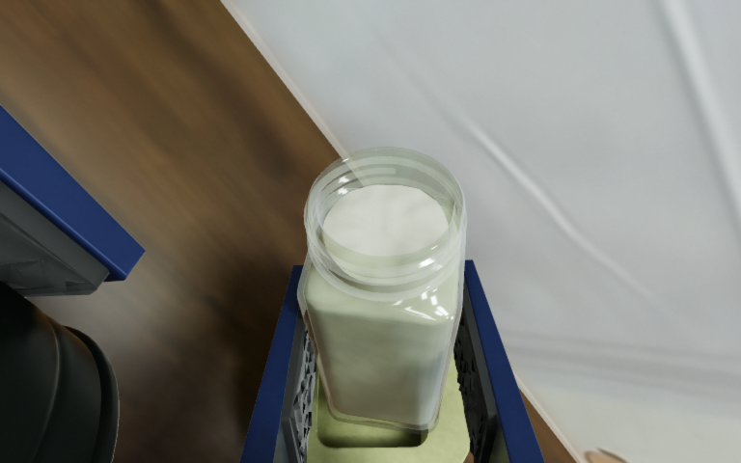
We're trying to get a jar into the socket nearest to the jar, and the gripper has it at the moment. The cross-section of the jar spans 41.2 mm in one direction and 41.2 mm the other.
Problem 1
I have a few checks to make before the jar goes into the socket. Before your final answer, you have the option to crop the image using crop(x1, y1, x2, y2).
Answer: crop(190, 33, 620, 463)
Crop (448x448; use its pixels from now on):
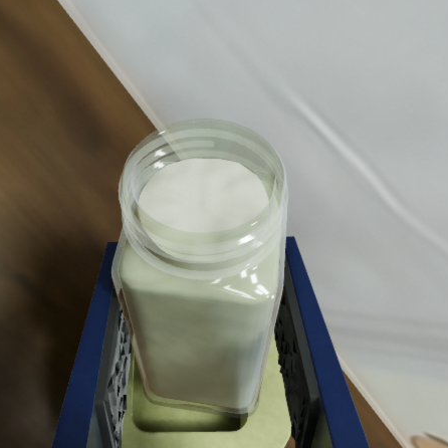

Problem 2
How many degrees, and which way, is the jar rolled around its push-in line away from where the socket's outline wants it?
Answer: 11° clockwise.

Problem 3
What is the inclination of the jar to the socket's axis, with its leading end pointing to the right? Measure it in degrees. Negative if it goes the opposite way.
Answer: 8

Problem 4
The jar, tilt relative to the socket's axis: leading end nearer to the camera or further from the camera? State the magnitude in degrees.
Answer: 3 degrees nearer

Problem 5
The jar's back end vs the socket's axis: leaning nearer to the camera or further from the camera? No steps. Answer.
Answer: further

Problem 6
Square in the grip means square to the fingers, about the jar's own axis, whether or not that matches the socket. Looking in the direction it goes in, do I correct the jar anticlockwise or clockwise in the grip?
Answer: anticlockwise

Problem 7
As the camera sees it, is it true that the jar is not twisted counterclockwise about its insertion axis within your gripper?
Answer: Yes

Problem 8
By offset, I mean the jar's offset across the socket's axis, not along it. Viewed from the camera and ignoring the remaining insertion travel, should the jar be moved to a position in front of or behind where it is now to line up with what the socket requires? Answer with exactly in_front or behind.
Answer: in_front

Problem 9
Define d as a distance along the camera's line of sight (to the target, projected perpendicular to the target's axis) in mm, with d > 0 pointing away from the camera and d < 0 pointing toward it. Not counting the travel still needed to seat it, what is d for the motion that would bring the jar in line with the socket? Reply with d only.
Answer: -6.0

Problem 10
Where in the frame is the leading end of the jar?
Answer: [206, 354]

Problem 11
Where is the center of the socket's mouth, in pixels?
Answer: [189, 371]

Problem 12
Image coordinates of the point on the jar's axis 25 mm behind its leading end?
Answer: [205, 324]

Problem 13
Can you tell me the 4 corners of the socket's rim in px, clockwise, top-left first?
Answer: [134, 317], [240, 318], [249, 431], [130, 432]

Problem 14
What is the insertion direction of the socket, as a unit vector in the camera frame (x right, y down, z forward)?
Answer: [-0.08, 0.56, 0.83]

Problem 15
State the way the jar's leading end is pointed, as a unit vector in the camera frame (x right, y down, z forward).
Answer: [0.03, 0.63, 0.78]

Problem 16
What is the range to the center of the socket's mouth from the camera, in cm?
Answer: 19.8 cm

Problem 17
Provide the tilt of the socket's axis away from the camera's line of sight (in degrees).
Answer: 16

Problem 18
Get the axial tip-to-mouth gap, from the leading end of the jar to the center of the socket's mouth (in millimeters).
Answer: 5.9

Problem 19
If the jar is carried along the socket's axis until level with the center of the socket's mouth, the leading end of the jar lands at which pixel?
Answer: [204, 359]

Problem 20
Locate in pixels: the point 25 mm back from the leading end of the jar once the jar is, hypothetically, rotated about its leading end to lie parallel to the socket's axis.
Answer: [214, 331]
